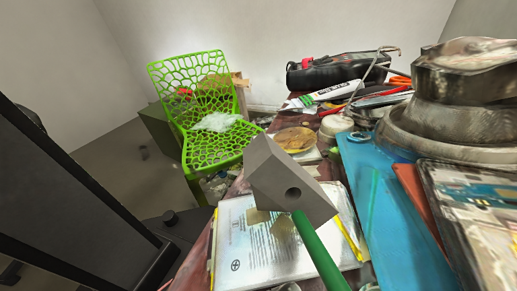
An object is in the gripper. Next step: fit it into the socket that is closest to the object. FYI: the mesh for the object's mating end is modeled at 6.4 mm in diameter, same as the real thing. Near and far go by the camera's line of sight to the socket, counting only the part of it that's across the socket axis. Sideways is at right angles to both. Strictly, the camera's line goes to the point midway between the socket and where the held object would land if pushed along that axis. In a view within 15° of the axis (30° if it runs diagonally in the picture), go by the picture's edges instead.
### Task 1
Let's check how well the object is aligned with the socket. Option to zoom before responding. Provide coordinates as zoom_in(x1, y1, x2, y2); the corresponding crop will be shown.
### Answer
zoom_in(250, 170, 370, 290)
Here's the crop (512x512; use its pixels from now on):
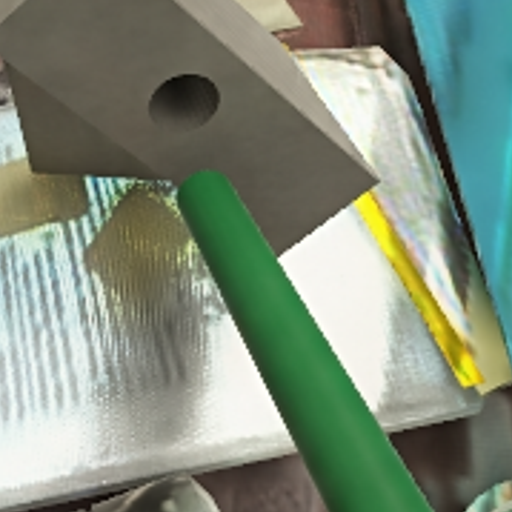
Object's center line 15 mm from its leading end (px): (267, 309)
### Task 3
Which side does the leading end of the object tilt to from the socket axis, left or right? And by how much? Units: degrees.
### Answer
Left, 5°
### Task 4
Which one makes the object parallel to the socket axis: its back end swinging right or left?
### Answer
Left
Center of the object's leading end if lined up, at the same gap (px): (197, 134)
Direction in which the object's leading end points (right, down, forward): [-0.18, -0.33, 0.93]
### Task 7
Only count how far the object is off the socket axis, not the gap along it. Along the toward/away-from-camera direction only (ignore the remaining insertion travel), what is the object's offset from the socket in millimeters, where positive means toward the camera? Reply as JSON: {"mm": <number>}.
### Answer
{"mm": -7.7}
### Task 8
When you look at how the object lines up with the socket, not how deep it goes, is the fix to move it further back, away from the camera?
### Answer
No
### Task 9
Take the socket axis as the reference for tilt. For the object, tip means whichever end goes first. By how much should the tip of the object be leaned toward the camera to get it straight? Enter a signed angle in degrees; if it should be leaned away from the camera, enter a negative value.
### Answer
2°
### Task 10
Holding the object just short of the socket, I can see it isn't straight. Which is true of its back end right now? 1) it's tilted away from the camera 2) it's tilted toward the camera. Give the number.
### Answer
2
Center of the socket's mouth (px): (183, 104)
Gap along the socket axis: 4.9 mm
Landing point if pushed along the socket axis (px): (187, 158)
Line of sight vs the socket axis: 43°
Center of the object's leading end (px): (201, 190)
